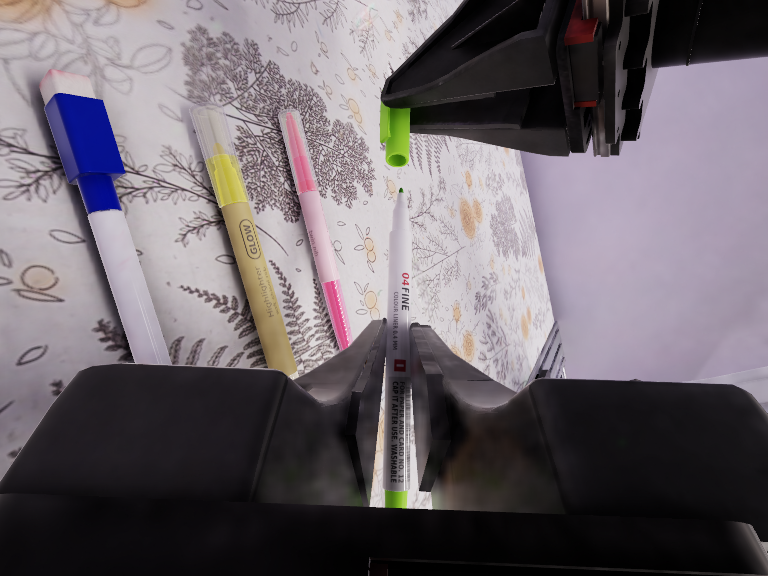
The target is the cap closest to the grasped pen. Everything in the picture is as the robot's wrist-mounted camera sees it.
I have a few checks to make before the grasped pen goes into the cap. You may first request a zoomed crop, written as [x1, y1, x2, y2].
[360, 120, 480, 240]
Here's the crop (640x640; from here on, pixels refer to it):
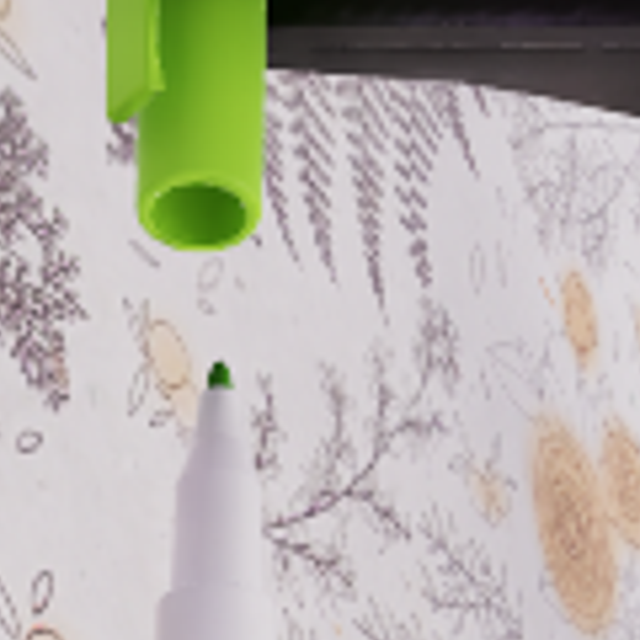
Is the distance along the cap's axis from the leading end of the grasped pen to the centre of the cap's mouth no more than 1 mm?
No
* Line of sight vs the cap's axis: 54 degrees
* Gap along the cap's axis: 12 mm
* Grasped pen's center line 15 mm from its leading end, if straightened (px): (217, 514)
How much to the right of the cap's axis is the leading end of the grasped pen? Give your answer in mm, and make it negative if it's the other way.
2
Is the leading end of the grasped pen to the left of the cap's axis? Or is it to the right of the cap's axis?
Right
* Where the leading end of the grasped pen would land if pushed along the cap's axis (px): (222, 240)
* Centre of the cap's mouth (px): (198, 214)
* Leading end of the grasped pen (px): (220, 360)
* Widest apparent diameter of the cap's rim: 95 px
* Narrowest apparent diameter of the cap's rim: 60 px
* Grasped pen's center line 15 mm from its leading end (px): (217, 515)
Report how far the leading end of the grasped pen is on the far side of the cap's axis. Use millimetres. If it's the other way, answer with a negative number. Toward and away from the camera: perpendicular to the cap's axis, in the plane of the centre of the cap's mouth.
4
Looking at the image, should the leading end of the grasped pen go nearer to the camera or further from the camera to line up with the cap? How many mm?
4 mm nearer
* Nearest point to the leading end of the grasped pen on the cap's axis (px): (195, 336)
